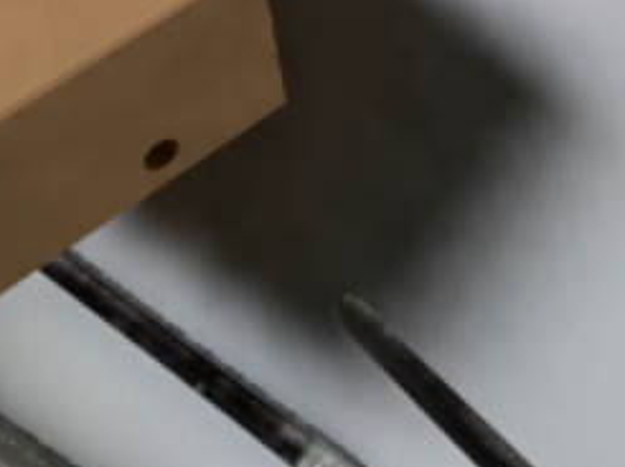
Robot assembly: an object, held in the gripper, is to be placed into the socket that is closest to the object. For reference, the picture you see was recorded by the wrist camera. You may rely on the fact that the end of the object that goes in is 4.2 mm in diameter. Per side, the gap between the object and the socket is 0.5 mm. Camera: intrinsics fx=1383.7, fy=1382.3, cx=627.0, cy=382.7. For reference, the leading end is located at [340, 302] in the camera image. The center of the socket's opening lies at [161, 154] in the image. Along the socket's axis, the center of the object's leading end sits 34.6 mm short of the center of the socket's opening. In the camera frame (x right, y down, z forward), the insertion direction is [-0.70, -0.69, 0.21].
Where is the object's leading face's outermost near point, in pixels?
[334, 296]
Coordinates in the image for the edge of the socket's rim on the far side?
[169, 162]
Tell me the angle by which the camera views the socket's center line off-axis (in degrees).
59
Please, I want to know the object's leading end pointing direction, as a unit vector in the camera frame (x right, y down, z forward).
[-0.68, -0.62, 0.39]
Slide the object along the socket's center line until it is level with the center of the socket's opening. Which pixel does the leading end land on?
[150, 107]
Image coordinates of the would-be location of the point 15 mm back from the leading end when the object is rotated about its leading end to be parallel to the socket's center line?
[428, 393]
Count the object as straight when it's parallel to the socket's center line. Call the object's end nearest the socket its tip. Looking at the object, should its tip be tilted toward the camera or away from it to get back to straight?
toward
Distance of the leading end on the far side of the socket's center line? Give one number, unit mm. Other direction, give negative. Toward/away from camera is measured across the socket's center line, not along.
-9.2
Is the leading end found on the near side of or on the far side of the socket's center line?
Near side
